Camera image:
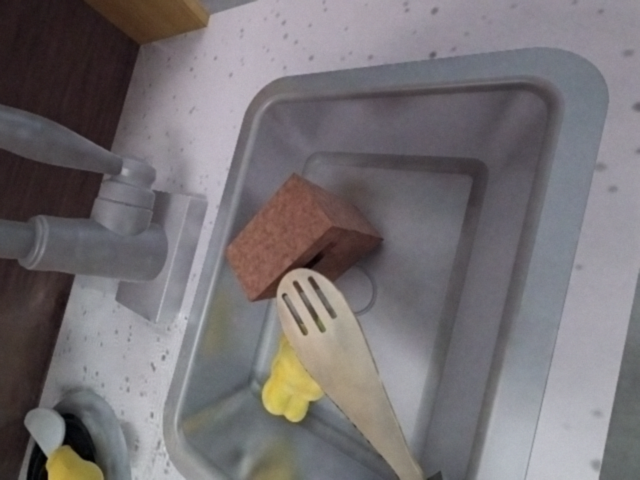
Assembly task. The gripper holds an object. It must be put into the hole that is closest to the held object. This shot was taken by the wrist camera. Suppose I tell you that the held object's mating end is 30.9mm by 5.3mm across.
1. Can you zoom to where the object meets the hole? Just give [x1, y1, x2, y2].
[150, 90, 540, 480]
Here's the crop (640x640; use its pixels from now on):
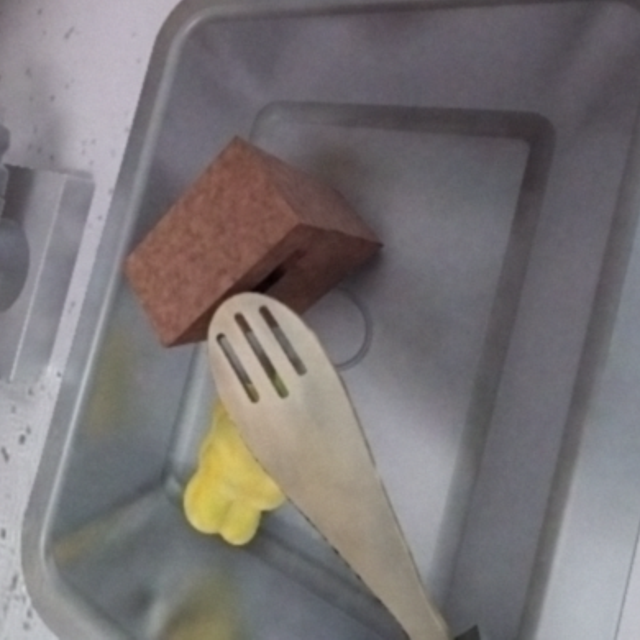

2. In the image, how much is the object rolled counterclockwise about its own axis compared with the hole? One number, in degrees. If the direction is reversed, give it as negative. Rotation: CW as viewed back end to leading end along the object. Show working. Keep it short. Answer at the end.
Across its leading end, its midline runs from (213, 310) to (243, 289)
Matched to the hole, that would run from (216, 310) to (240, 288)
So it's rolled about 20° clockwise
Answer: -20

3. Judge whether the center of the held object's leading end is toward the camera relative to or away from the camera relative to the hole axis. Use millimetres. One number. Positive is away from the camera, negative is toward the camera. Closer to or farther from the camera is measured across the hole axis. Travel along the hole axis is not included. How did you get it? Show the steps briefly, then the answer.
Leading end at (228, 299), hole at (265, 284)
Gap along the axis ≈ 2.1 mm
Pushed straight in, it lands at (224, 294)
Its miss has a component of 14.1 px toward the camera
Scale that way ≈ 1.03 px/mm
Offset = 14.1 / 1.03 = 13.7 mm
Answer: -13.7

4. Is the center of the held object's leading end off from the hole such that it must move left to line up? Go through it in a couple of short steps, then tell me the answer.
Leading end at (228, 299), hole at (265, 284)
Gap along the axis ≈ 2.1 mm
Pushed straight in, it lands at (224, 294)
Its miss has a component of 39.6 px left
Scale that way ≈ 3.15 px/mm
Offset = 39.6 / 3.15 = 12.6 mm
Answer: no

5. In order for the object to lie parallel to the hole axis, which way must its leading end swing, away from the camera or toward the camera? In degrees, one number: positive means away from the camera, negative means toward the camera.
+1

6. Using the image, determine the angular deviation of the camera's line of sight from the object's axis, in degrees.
71
